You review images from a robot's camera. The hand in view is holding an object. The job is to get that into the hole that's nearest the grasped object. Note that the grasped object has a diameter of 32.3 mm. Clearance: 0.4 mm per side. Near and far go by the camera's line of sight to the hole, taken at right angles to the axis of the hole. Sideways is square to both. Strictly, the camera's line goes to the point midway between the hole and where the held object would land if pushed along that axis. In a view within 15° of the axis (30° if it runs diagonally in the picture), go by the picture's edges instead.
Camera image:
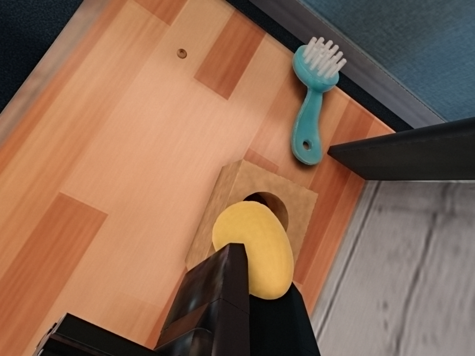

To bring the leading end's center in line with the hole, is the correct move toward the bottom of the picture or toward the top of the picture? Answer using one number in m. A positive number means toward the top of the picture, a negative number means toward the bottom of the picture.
0.0089

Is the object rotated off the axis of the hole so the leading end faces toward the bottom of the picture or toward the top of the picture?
up

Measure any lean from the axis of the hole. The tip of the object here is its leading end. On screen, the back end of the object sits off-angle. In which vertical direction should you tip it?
Up

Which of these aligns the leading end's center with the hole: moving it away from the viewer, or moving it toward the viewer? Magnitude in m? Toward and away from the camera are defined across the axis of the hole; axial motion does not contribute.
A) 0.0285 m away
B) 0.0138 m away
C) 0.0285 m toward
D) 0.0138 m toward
B

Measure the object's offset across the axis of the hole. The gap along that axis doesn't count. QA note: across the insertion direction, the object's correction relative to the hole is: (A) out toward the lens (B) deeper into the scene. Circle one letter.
B

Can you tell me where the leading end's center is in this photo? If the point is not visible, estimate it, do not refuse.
(245, 232)

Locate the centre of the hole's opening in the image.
(262, 220)

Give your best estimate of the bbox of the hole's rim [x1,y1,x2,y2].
[234, 191, 288, 250]

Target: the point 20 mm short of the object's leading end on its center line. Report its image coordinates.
(257, 253)

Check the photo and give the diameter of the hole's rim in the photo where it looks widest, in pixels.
59

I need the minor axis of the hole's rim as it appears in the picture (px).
54

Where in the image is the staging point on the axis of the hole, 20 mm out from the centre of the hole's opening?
(279, 225)

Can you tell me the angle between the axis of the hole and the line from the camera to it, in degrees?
25

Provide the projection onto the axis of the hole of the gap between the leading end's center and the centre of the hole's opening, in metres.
0.0166

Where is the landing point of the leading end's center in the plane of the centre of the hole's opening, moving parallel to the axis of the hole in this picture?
(235, 227)
